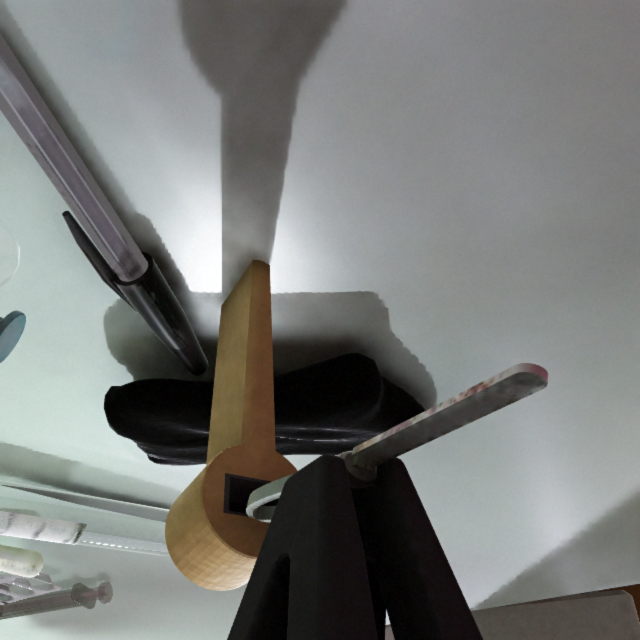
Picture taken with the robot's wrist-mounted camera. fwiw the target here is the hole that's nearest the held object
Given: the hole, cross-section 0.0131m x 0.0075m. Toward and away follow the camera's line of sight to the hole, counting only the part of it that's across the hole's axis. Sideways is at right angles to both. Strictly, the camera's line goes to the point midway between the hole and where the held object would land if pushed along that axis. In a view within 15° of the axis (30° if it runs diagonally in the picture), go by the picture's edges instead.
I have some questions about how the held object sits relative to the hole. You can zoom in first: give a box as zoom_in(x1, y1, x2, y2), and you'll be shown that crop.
zoom_in(140, 430, 320, 610)
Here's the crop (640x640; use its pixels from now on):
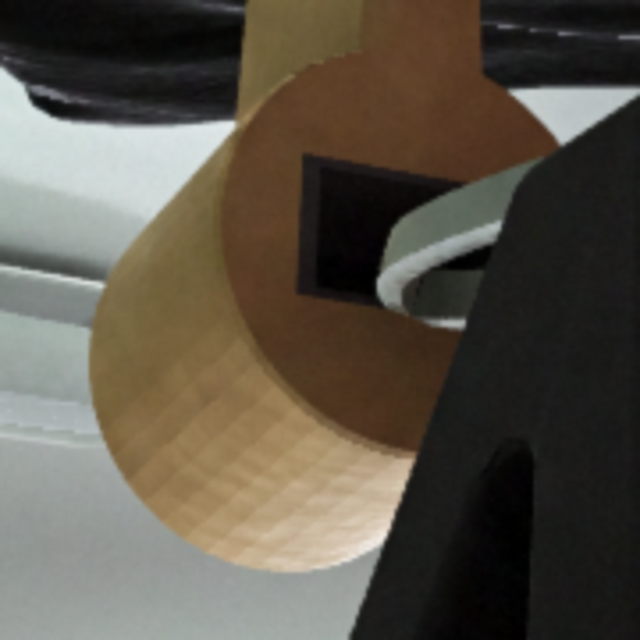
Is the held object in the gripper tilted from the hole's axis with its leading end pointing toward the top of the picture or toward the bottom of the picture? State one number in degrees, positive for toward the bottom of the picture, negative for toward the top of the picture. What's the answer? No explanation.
-6.3
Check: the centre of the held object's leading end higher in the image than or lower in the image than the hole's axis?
lower
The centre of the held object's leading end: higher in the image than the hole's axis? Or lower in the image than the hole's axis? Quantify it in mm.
2.0 mm lower
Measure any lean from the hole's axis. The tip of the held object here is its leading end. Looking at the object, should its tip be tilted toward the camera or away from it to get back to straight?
toward
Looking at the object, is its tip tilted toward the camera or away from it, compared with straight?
away
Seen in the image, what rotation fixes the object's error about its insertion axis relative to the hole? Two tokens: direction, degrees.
anticlockwise 12.2
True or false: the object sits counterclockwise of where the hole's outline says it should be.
False.
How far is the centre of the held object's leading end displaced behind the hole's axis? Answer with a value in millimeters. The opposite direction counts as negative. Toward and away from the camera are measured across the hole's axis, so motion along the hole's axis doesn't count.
-5.9
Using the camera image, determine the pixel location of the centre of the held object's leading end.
(417, 292)
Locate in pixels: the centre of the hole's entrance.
(420, 243)
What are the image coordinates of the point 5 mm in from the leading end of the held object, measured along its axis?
(452, 275)
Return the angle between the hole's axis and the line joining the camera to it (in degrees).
32.5
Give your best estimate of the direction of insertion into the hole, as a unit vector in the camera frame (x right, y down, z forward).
[-0.47, 0.54, 0.70]
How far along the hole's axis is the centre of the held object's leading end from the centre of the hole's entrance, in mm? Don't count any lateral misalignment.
5.8 mm
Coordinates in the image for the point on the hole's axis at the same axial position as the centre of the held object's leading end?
(460, 206)
